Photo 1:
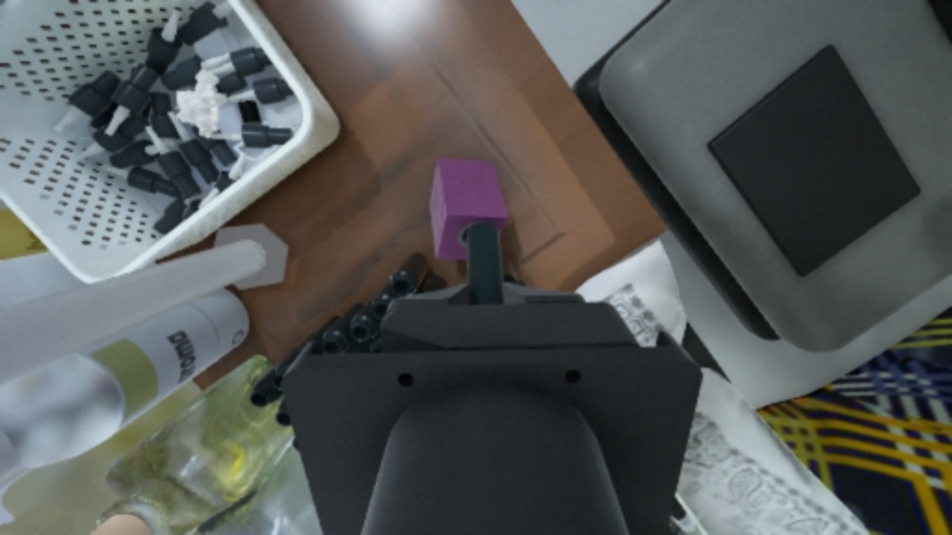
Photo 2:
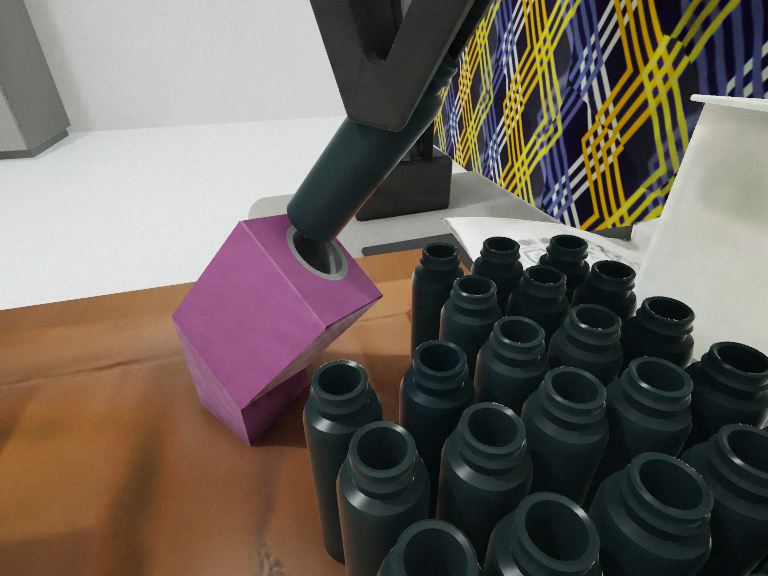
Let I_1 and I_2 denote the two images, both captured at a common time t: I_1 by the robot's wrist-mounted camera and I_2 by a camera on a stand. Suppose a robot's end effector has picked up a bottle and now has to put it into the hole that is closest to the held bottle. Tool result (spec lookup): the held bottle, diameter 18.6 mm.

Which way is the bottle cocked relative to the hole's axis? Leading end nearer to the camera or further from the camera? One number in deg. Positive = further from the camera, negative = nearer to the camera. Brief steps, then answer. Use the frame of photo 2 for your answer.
If it were straight, the bottle would be seen about 60° from end-on
It's seen about 53° from end-on
Its back end leans 60 - 53 = 7° nearer to the camera, so its leading end points further from the camera
So: 7

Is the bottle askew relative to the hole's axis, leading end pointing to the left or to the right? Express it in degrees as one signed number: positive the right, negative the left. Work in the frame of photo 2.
2

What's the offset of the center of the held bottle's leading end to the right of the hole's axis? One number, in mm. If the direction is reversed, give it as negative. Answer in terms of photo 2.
-7.9

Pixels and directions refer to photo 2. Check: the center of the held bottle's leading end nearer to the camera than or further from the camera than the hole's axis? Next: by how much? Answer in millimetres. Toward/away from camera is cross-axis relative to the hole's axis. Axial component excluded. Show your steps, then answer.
Photo 2: leading end at (312, 221), hole at (318, 251)
Photo 1: leading end at (483, 232), hole at (477, 235)
Let g be the gap along the axis, d the offset away from photo 2's camera, and s the offset to the right in photo 2
s ≈ -7.9 mm
In photo 2 it looks 5.9 mm out along the axis: 0.85 g + 0.53 d + 0.02 s = 5.9
In photo 1 it looks 3.6 mm across the axis (right is positive): 1.0 d - 0.02 s = 3.6
Solving: g = 5.0 mm, d = 3.4 mm
So: further, 3.4 mm

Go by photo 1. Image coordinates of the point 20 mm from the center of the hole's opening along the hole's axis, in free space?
(483, 261)

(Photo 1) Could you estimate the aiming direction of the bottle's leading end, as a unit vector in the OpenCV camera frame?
[-0.02, -0.79, 0.61]

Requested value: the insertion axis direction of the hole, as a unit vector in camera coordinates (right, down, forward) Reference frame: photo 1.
[-0.16, -0.80, 0.58]

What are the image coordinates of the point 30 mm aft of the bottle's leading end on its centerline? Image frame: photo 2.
(361, 154)

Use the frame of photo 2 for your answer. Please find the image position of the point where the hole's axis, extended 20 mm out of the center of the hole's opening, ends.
(355, 210)

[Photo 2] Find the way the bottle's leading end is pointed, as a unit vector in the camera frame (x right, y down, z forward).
[-0.58, 0.54, 0.61]

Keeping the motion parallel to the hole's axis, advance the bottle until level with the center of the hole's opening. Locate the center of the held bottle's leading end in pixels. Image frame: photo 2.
(303, 231)

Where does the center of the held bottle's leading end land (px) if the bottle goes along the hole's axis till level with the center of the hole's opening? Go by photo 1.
(481, 226)
